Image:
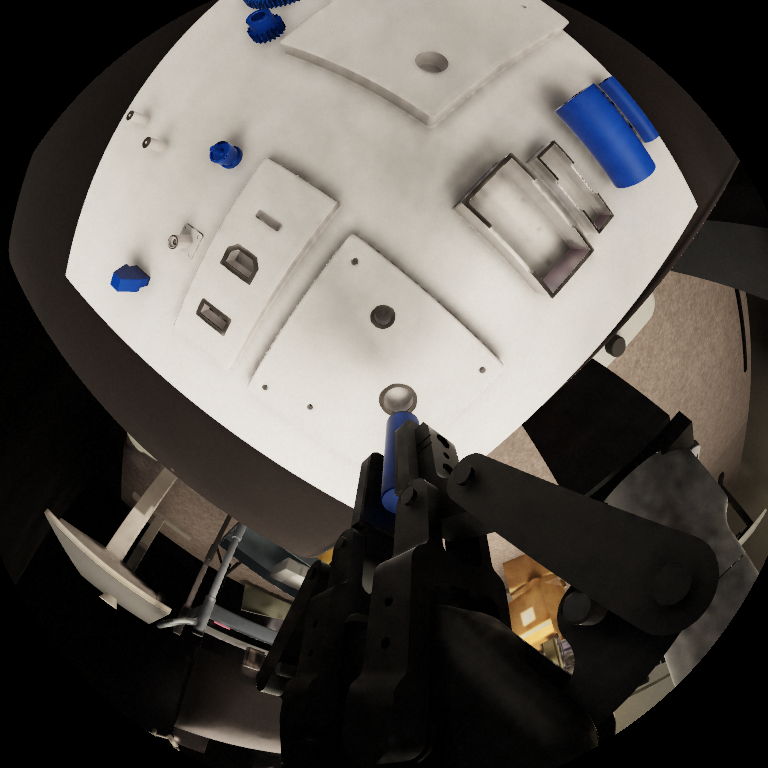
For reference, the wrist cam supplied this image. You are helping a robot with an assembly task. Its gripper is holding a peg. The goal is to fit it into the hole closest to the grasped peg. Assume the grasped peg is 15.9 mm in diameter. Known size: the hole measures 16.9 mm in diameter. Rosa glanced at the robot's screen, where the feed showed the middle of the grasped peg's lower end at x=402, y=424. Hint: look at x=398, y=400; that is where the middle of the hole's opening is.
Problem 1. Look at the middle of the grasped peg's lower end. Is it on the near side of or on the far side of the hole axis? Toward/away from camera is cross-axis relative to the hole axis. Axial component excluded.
Near side
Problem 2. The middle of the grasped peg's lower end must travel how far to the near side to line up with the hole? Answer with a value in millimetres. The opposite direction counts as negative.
-2
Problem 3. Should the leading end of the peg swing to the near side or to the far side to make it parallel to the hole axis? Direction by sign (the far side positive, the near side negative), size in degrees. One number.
0
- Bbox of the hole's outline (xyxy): [383, 387, 413, 413]
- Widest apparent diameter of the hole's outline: 30 px
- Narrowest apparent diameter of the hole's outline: 26 px
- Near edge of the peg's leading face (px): x=402, y=410
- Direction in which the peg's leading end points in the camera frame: [0.05, -0.44, 0.90]
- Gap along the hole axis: 28 mm
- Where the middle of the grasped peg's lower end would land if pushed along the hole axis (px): x=401, y=397
